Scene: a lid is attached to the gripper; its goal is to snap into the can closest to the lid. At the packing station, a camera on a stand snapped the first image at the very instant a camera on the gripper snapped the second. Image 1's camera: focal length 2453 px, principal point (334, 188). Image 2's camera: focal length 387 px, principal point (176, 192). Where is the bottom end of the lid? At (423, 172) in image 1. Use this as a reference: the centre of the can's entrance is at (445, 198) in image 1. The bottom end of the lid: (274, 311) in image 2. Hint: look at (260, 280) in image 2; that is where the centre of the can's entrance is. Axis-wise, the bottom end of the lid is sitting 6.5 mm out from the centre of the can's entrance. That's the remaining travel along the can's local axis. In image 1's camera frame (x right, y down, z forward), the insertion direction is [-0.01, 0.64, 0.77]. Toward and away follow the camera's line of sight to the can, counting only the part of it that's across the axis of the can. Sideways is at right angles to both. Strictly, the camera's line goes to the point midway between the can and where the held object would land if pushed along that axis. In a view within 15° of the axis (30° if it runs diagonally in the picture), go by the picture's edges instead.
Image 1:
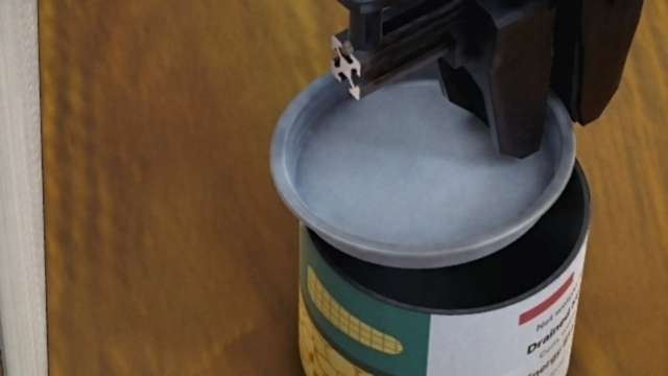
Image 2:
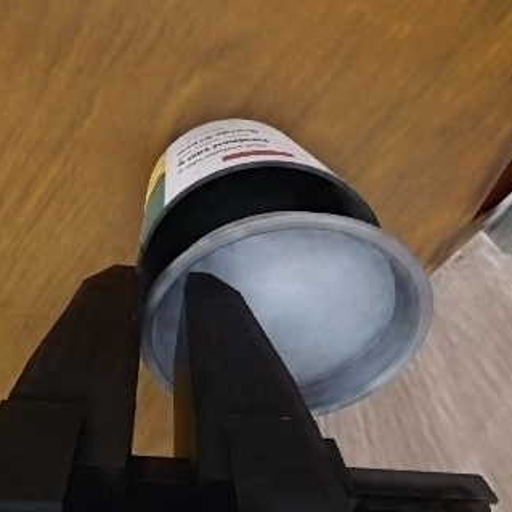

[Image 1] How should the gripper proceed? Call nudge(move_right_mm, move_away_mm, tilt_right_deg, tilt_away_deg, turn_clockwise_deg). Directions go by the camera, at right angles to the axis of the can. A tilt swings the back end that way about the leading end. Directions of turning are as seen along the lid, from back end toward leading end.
nudge(5.2, -1.6, 5, -5, 0)
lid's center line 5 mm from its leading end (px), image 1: (422, 156)
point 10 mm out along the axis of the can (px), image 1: (447, 169)
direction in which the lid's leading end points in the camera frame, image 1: [0.07, 0.71, 0.70]
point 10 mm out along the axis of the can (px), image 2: (269, 304)
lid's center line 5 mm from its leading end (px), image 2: (279, 326)
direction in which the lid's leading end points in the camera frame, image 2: [-0.02, -0.48, 0.88]
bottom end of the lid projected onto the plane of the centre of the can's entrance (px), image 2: (268, 295)
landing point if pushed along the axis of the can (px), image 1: (422, 191)
